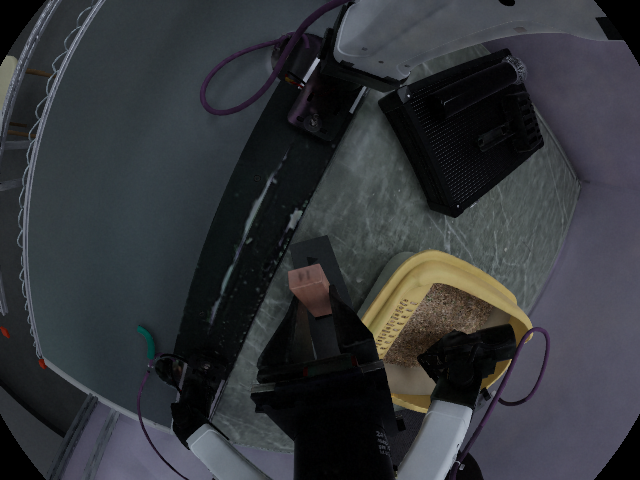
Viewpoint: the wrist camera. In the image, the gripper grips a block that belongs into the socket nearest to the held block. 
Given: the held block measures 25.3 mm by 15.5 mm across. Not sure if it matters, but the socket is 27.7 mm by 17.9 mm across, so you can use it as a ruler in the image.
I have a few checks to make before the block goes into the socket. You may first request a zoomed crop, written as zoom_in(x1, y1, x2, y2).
zoom_in(270, 220, 380, 330)
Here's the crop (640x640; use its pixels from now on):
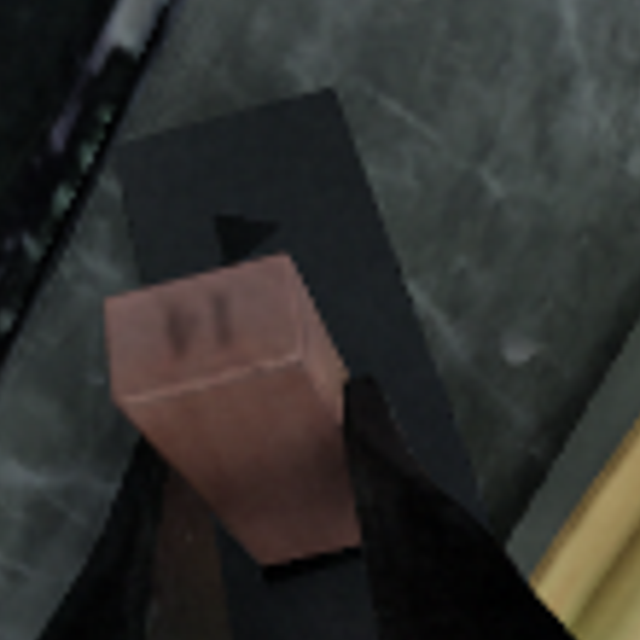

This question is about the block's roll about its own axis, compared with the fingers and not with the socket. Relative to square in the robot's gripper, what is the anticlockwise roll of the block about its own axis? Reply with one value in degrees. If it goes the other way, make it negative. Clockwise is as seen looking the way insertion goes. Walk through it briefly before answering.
Across its leading end, its midline runs from [252, 526] to [396, 493]
Square in the fingers, that would run from [253, 528] to [396, 491]
So it's rolled about 2° clockwise
Answer: -2

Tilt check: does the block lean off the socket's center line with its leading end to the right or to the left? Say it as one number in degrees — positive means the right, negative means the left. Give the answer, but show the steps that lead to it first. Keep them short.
Leading end at [324, 510]
50 mm back along its center line: [250, 402]
If it were straight, that would be at [293, 368]
The difference has a component of 49.0 px to the left
At about 7.16 px/mm, that's 49.0 / 7.16 = 6.8 mm
Its back end leans asin(6.8 / 50) = 8° that way, so its leading end points to the right
Answer: 8

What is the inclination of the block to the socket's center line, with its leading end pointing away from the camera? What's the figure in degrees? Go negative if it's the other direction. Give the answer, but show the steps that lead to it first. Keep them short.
Leading end at [324, 510]
50 mm back along its center line: [250, 402]
If it were straight, that would be at [293, 368]
The difference has a component of 21.8 px nearer to the camera
At about 6.22 px/mm, that's 21.8 / 6.22 = 3.5 mm
Its back end leans asin(3.5 / 50) = 4° that way, so its leading end points further from the camera
Answer: 4

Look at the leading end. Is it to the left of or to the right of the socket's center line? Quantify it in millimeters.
0.5 mm right

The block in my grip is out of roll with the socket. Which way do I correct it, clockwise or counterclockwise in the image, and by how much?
Counterclockwise, by 6°.

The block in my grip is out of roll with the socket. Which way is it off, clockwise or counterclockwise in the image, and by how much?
Clockwise, by 6°.

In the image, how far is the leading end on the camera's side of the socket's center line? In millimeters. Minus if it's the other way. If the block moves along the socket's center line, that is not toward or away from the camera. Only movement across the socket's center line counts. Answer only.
3.7

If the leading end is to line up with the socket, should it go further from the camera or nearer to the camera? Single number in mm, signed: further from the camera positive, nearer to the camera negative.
3.7
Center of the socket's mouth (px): [323, 521]
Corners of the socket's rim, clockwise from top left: [237, 498], [384, 457], [412, 543], [260, 586]
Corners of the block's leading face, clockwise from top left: [246, 485], [388, 451], [405, 535], [259, 568]
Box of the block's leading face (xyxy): [246, 451, 405, 568]
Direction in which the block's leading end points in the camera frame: [0.22, 0.54, 0.81]
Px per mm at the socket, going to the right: 5.6

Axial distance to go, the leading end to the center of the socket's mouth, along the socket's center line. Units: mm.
Unclear at this size: roughly 0 to 22 mm. A closer look would help.
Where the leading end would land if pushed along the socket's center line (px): [330, 539]
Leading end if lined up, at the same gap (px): [317, 491]
